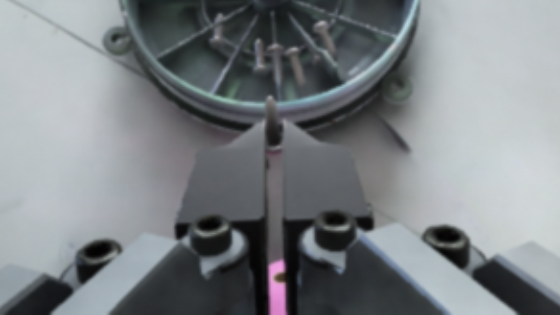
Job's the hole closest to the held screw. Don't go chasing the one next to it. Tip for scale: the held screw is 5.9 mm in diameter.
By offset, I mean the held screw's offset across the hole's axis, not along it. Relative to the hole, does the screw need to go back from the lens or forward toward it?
Back from the lens, 6 mm.

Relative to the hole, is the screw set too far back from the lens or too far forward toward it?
Too far forward toward the lens, 6 mm.

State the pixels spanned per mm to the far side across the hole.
1.7

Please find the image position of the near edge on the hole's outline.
(287, 282)

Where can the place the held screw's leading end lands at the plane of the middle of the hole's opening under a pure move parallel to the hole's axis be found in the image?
(286, 287)

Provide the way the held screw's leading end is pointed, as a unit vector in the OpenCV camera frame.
[0.08, 0.97, 0.22]

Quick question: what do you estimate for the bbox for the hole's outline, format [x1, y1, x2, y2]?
[273, 271, 299, 282]

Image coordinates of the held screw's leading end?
(275, 153)

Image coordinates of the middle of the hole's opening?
(286, 277)

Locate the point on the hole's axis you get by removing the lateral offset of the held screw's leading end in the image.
(275, 148)

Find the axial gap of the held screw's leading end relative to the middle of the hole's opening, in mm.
35 mm

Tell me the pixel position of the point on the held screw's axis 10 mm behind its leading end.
(271, 116)

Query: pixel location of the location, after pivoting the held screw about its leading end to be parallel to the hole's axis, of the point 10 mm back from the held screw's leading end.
(271, 114)

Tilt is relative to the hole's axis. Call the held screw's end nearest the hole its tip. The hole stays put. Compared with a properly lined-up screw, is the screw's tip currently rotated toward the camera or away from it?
The tip is rotated 13° away from the camera.

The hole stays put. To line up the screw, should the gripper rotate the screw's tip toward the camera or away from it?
Rotate the tip 13° toward the camera.

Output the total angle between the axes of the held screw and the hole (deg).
13°
